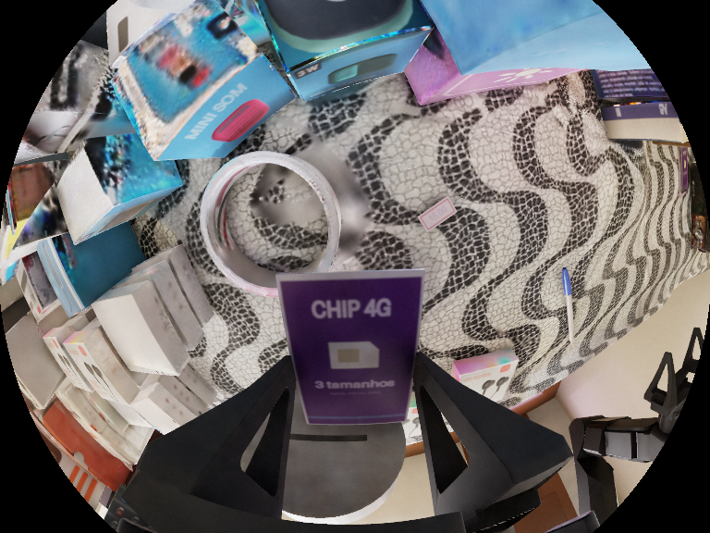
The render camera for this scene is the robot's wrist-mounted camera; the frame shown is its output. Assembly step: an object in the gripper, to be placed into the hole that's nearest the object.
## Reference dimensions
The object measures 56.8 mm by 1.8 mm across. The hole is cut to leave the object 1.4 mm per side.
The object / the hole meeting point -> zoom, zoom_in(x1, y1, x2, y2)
zoom_in(210, 150, 540, 480)
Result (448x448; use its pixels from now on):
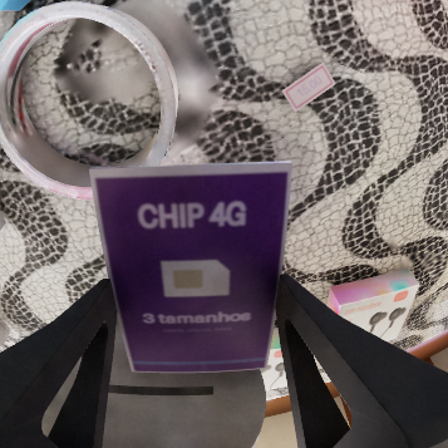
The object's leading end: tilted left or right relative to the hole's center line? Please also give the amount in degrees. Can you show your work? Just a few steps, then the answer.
Leading end at [199, 371]
50 mm back along its center line: [195, 284]
If it were straight, that would be at [194, 291]
The difference has a component of 2.8 px right
At about 3.08 px/mm, that's 2.8 / 3.08 = 0.9 mm
Its tail end leans asin(0.9 / 50) = 1° that way, so its leading end points left
=> 1° left
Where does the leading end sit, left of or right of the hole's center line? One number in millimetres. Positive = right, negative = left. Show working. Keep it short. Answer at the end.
Leading end at [199, 371], hole at [148, 390]
Gap along the axis ≈ 17.9 mm
Pushed straight in, it lands at [200, 389]
Its miss has a component of 51.6 px right
Scale that way ≈ 2.19 px/mm
Offset = 51.6 / 2.19 = 23.6 mm
=> 23.6
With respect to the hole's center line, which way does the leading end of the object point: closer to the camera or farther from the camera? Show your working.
If it were straight, the object would be seen about 31° from end-on
It's seen about 35° from end-on
Its tail end leans 35 - 31 = 4° farther from the camera, so its leading end points closer to the camera
=> closer
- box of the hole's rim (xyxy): [85, 382, 213, 394]
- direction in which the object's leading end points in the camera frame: [0.03, 0.95, 0.31]
